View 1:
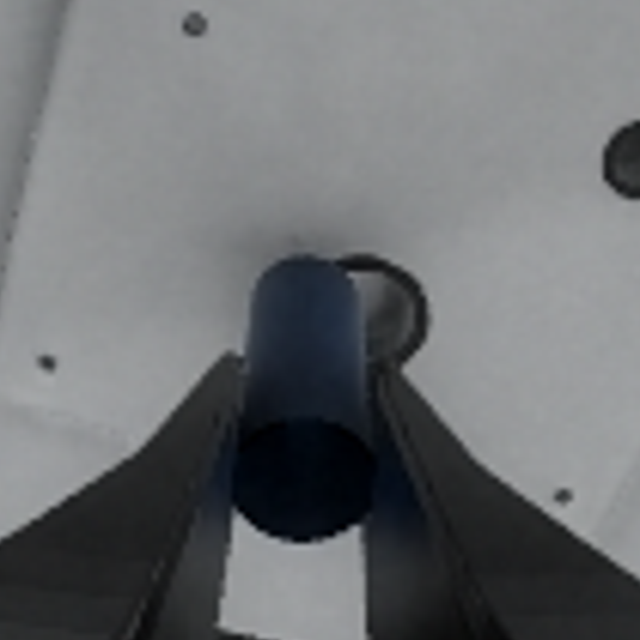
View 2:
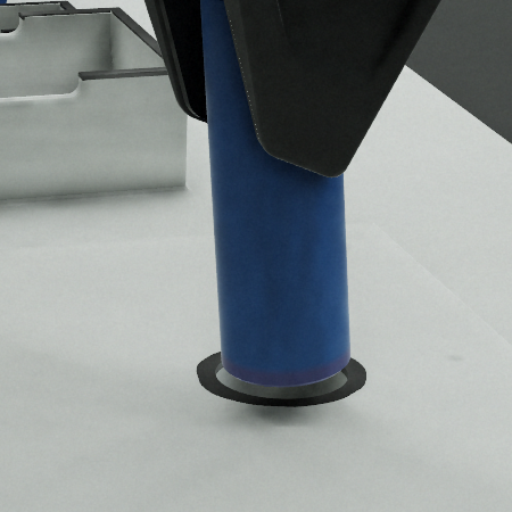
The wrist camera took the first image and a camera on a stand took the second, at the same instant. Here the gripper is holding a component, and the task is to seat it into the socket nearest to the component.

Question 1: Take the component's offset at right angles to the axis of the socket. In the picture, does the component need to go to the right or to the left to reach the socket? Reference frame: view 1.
It needs to go to the right.
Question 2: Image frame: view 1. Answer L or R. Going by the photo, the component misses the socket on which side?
L
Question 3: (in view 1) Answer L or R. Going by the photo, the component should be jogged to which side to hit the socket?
R
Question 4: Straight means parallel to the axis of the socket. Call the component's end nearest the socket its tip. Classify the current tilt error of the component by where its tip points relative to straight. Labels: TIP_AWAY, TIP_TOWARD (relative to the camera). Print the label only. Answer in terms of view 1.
TIP_AWAY
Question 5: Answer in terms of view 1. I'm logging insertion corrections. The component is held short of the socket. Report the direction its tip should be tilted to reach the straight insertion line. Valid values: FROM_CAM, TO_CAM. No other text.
TO_CAM
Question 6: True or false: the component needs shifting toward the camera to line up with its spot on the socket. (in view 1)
False
